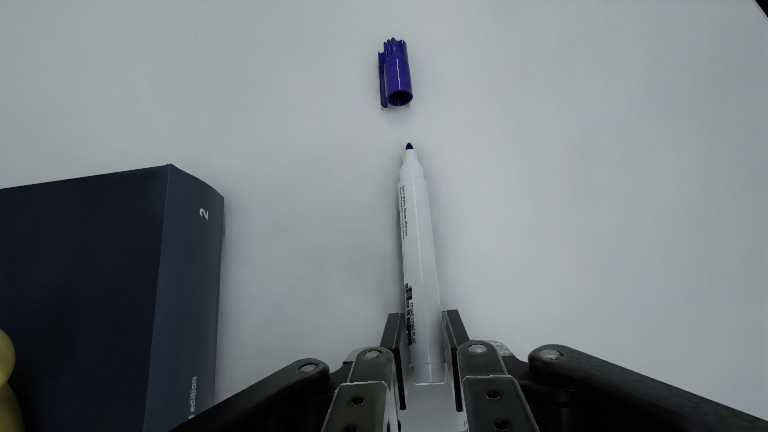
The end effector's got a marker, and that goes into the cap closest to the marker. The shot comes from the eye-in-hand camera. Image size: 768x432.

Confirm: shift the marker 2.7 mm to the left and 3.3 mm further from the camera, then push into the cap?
Not yet. That move goes the wrong way. Swing the marker's rear end 12° further from the camera, pivoting on its leading end. Shift the marker 2.7 mm to the left and 3.3 mm nearer to the camera. Then guide it straight in.
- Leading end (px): (408, 143)
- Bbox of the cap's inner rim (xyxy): [388, 90, 410, 105]
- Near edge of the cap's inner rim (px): (398, 90)
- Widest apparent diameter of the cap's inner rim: 23 px
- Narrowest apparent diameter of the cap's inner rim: 14 px
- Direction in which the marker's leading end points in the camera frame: [-0.03, -0.87, 0.49]
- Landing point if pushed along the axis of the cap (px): (404, 101)
